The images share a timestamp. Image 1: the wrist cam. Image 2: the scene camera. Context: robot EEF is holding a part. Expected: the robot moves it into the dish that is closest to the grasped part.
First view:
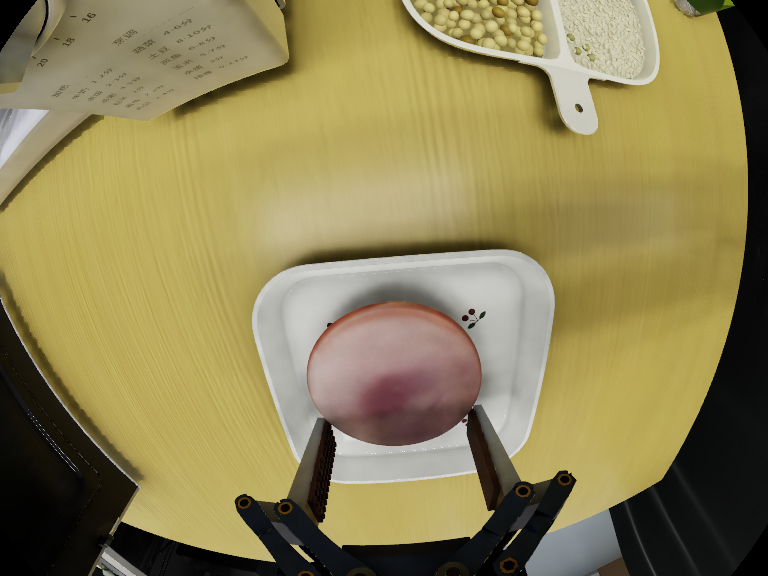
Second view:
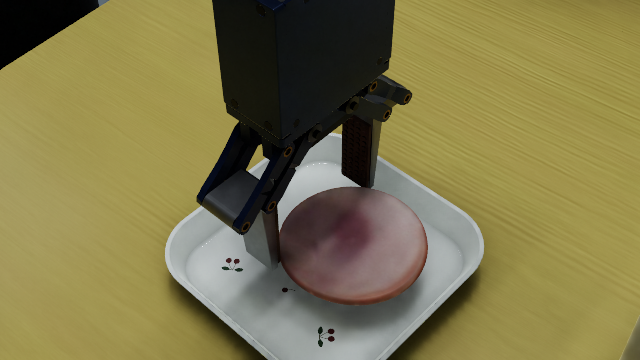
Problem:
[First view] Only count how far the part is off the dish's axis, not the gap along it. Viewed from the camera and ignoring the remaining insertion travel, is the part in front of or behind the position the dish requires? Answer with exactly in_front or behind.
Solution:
in_front
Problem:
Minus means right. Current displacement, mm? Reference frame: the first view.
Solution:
7.3 mm
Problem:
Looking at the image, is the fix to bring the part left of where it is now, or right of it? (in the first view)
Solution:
The fix is to bring it right.
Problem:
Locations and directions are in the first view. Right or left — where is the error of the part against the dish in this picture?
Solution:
Left
